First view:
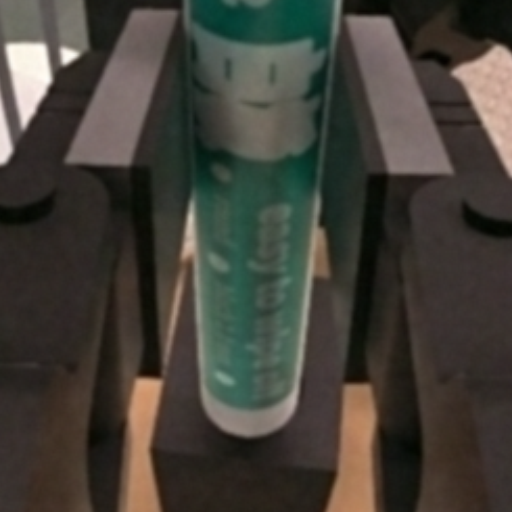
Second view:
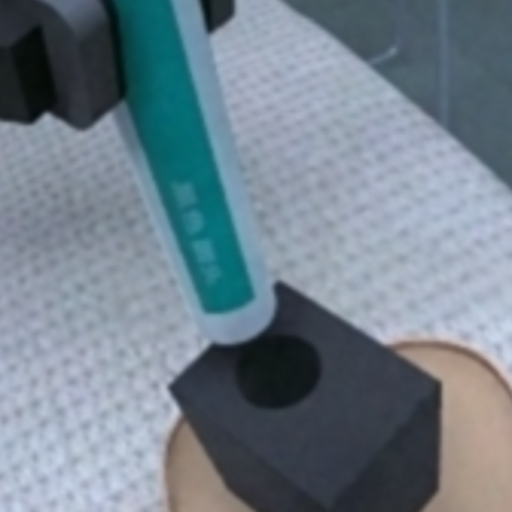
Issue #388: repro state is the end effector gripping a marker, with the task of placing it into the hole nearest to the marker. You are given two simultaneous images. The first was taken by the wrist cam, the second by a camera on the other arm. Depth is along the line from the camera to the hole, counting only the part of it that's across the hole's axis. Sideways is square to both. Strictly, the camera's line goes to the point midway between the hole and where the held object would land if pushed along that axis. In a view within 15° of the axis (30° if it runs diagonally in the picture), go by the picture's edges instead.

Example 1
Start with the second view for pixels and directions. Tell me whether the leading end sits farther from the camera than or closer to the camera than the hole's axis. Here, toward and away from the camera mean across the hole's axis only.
Farther
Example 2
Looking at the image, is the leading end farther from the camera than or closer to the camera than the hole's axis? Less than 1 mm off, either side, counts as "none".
Farther
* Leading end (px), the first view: (249, 395)
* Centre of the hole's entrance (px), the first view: (257, 383)
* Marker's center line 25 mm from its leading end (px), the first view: (251, 315)
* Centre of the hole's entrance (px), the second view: (277, 370)
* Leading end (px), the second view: (234, 310)
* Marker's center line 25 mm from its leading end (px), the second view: (205, 222)
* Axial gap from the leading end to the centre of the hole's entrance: 12 mm
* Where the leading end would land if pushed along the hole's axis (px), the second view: (247, 346)
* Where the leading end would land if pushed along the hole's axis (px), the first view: (247, 425)
